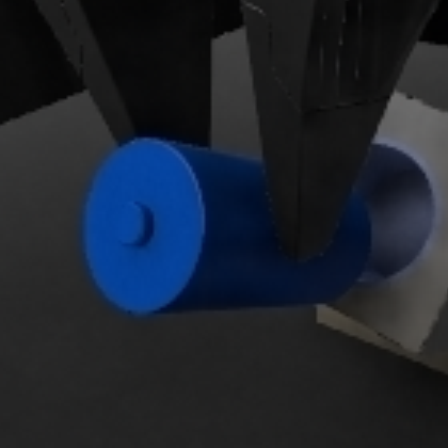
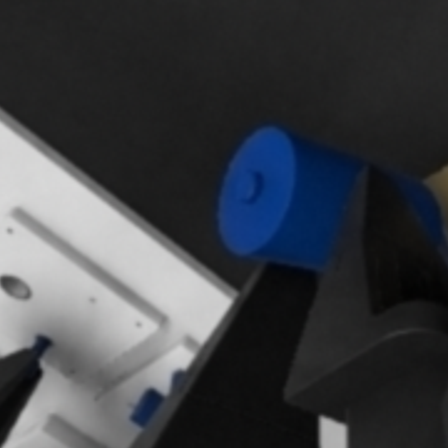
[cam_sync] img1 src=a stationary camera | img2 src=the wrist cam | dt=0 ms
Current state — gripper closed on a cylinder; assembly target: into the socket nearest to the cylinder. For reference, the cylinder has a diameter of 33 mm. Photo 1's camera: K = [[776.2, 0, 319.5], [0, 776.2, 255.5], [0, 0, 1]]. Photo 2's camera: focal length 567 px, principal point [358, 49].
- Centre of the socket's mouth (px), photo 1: [367, 212]
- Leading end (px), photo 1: [316, 238]
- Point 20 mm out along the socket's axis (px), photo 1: [335, 202]
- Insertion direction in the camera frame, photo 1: [0.42, 0.07, 0.90]
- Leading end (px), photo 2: [402, 229]
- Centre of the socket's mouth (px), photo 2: [414, 270]
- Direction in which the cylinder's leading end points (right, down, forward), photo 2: [0.71, 0.38, 0.60]
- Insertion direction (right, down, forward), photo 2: [0.78, 0.22, 0.59]
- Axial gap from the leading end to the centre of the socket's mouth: 0.0082 m
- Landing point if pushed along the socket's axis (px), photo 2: [420, 230]
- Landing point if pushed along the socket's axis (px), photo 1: [329, 241]
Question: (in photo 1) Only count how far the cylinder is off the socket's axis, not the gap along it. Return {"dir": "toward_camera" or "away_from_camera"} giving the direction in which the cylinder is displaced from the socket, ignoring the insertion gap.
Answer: {"dir": "away_from_camera"}
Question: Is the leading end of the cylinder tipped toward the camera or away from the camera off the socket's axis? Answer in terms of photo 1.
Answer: Toward
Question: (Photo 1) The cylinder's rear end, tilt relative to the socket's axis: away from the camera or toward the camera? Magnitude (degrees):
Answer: 8° away
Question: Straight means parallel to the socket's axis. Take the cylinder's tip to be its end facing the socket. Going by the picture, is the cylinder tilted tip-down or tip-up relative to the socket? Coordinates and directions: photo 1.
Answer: tip-up
